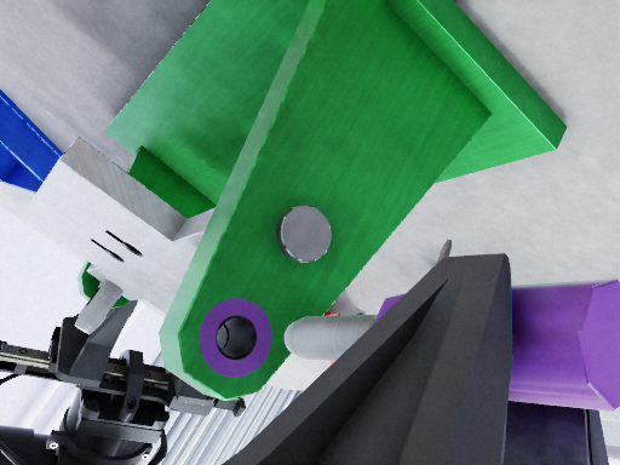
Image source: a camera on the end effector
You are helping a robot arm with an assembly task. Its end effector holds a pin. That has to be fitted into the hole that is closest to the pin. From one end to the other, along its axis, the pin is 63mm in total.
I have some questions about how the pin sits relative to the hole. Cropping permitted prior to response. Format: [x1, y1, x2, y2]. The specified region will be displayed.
[170, 180, 410, 420]
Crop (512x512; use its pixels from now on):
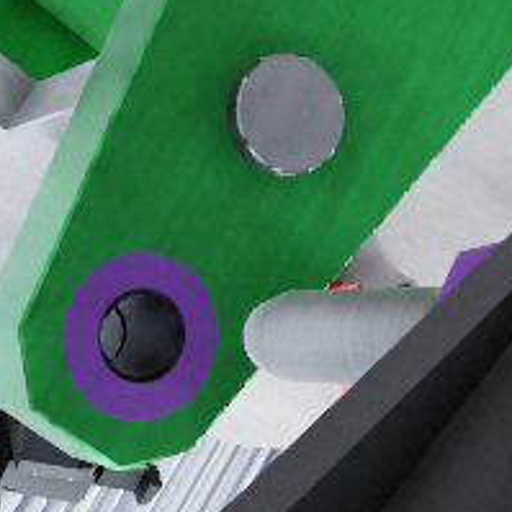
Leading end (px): (268, 336)
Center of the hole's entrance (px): (142, 335)
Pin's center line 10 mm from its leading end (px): (337, 337)
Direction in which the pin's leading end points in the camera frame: [-0.60, 0.12, 0.79]
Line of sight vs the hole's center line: 22°
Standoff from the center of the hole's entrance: 29.0 mm
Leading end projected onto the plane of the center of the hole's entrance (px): (146, 333)
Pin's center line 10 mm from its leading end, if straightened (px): (323, 337)
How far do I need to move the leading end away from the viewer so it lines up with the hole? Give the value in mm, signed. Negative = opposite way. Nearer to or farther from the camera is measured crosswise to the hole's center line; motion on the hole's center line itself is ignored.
-0.5
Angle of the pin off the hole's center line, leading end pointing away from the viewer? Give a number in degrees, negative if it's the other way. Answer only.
-8
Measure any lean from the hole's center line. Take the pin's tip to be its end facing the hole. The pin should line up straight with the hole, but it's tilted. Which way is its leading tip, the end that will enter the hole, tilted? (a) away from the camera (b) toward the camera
b
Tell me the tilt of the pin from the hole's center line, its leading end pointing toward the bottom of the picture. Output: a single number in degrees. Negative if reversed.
0
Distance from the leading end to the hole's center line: 0.6 mm
